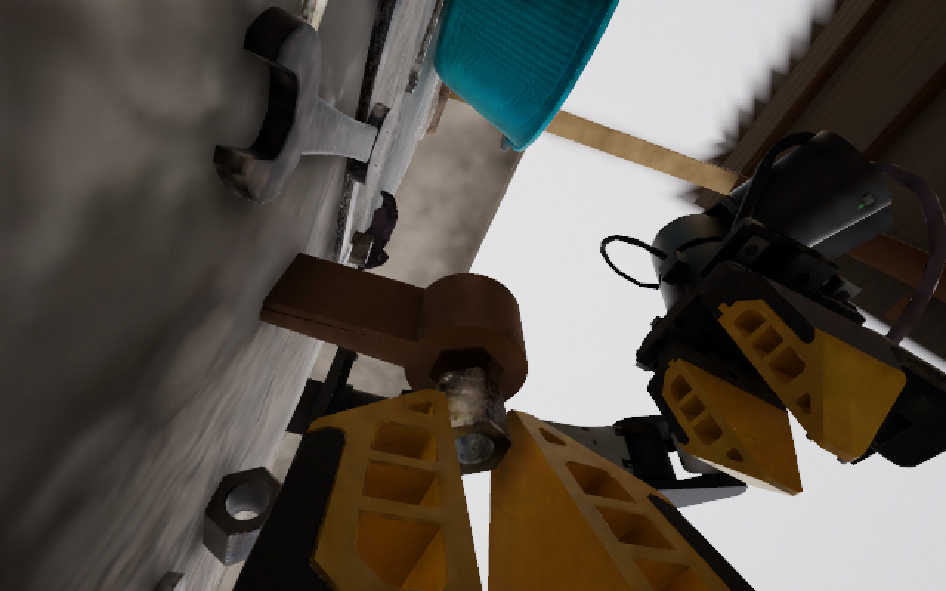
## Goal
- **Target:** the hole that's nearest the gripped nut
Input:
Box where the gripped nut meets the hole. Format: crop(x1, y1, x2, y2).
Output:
crop(350, 310, 530, 490)
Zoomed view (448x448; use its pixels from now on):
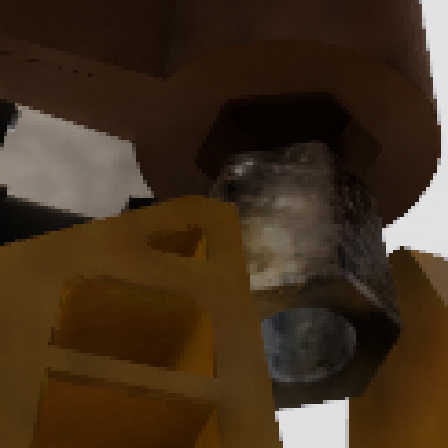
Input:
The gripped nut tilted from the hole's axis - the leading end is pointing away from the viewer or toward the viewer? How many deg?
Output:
7° away
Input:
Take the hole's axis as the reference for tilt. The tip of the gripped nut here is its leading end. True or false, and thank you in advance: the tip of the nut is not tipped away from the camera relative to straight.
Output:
False
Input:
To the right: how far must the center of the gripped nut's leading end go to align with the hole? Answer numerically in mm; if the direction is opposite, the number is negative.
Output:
0.0
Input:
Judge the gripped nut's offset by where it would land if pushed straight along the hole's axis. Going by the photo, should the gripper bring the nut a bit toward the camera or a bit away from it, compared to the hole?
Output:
A bit toward the camera, 5.7 mm.
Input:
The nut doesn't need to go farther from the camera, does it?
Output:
No, it doesn't.
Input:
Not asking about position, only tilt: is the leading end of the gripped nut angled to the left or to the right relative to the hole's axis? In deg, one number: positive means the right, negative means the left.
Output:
-5
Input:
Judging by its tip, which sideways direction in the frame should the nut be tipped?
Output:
Right
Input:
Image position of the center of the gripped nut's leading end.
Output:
(286, 208)
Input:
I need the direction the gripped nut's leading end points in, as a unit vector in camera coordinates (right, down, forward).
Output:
[-0.09, -0.48, 0.87]
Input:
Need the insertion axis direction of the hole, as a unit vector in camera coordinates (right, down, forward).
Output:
[0.00, -0.58, 0.81]
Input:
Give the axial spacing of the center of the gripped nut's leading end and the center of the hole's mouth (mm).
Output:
2.5
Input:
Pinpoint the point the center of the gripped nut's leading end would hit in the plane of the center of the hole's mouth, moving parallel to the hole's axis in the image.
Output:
(286, 190)
